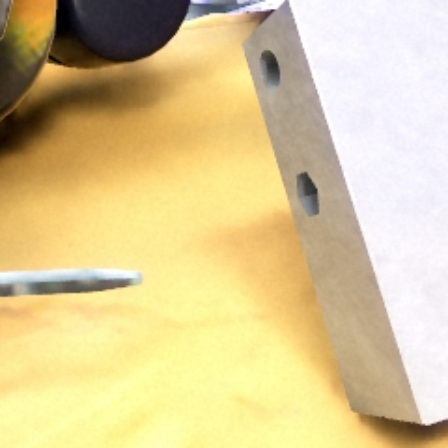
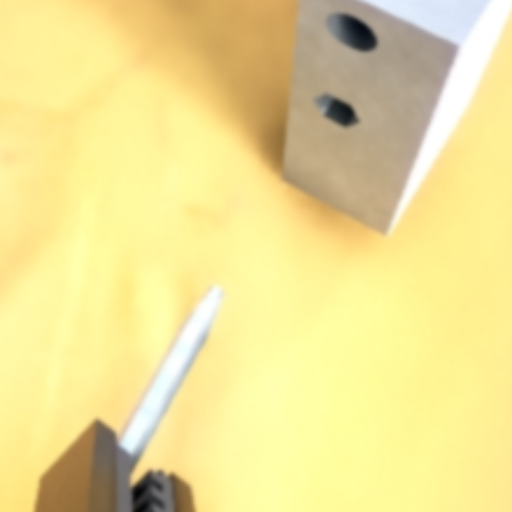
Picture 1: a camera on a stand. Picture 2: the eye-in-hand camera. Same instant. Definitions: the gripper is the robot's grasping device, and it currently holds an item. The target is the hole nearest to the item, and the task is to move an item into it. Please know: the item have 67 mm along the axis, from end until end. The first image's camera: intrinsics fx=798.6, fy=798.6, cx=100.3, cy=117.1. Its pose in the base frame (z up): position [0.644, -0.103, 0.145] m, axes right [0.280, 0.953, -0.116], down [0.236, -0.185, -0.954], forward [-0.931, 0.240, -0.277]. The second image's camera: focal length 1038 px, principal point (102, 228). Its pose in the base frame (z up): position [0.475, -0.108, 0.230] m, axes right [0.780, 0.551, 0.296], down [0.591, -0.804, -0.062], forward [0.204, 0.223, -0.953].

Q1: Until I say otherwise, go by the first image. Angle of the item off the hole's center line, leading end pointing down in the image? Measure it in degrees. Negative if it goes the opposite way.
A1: 10
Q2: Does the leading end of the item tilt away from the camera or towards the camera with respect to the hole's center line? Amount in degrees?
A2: 5 degrees away
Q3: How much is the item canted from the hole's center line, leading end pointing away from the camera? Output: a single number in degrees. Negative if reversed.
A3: 5
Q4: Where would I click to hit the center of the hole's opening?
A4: (307, 194)
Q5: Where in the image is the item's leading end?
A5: (140, 278)
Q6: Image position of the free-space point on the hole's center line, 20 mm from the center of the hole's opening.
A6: (202, 218)
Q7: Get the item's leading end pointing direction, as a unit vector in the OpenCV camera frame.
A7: [0.96, 0.01, 0.28]
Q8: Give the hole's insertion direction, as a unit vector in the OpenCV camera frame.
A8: [0.95, -0.19, 0.24]
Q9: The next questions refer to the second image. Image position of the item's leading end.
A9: (217, 289)
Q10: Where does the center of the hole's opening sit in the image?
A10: (336, 110)
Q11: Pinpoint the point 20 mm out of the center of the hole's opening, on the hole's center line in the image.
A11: (270, 213)
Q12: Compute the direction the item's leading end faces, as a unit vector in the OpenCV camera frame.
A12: [0.49, -0.77, 0.41]
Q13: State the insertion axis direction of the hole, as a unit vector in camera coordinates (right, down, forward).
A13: [0.55, -0.80, 0.22]
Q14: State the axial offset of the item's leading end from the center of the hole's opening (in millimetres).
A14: 32.7
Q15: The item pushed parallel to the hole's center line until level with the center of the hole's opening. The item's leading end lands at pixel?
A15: (322, 125)
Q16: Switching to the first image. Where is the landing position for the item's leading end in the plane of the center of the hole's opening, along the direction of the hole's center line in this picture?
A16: (314, 235)
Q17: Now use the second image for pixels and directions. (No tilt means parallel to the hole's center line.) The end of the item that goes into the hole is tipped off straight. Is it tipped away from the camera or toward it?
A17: away
